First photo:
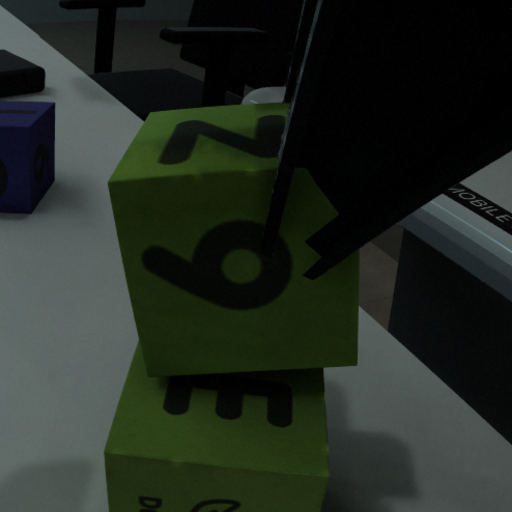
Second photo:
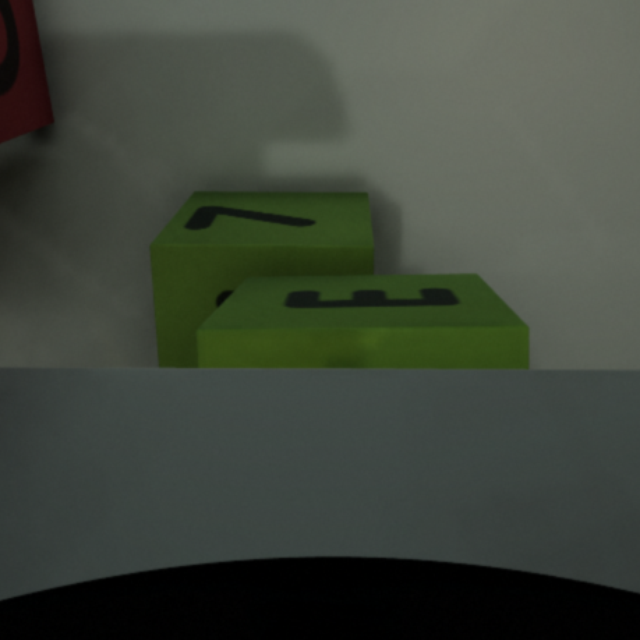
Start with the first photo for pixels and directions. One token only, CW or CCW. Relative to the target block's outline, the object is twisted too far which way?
CCW

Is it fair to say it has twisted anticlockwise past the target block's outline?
Yes

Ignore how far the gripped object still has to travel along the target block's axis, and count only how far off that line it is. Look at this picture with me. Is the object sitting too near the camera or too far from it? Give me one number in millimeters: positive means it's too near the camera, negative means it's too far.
-22.5 mm

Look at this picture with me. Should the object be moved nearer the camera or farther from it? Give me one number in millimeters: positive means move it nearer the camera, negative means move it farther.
+22.5 mm

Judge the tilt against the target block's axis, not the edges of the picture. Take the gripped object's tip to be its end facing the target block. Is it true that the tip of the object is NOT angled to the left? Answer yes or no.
yes

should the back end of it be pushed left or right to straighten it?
right

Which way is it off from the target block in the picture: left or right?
Right

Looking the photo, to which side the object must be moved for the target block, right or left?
Left
